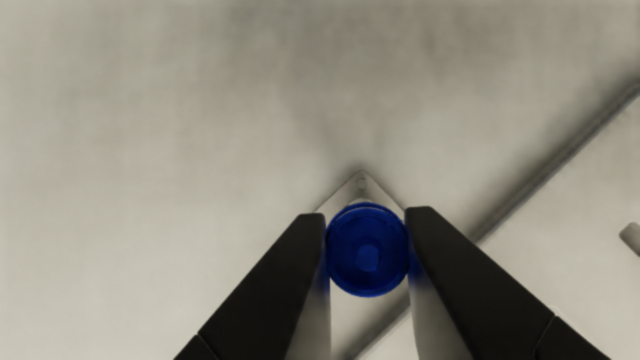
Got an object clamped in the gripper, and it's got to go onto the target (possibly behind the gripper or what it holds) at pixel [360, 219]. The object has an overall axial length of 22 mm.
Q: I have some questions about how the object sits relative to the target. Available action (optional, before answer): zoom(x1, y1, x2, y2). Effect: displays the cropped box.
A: zoom(250, 150, 430, 330)
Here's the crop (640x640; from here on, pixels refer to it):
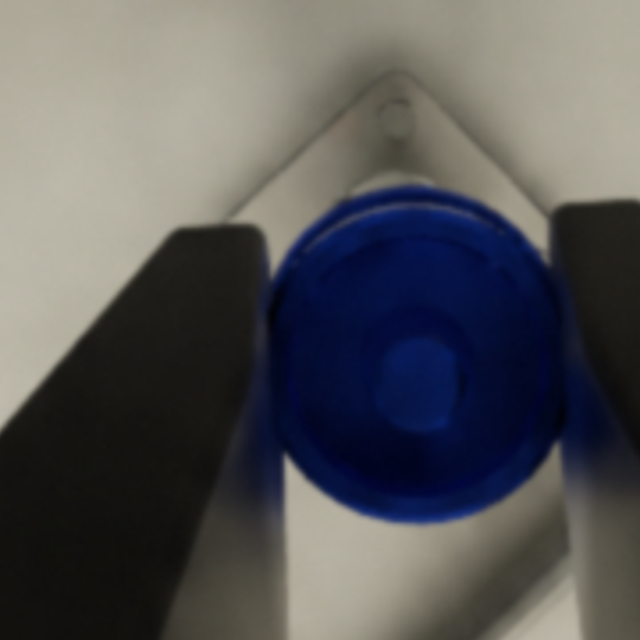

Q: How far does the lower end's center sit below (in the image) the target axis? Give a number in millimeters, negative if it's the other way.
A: 5.1

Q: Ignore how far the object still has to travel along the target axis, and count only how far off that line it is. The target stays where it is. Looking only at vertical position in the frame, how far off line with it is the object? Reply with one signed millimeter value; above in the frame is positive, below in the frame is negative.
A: -5.1 mm

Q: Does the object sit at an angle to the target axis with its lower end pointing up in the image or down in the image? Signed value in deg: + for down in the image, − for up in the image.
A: -6

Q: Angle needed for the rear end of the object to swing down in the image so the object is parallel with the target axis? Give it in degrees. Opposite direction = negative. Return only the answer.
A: -6

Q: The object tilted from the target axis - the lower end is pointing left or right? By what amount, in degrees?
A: 0 deg

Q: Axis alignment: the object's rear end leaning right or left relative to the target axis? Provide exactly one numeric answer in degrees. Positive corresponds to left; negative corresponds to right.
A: 0
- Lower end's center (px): (412, 334)
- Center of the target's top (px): (393, 246)
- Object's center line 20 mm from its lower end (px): (418, 380)
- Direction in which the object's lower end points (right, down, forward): [0.06, 0.01, 1.00]
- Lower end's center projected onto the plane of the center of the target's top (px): (409, 339)
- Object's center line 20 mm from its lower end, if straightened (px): (418, 324)
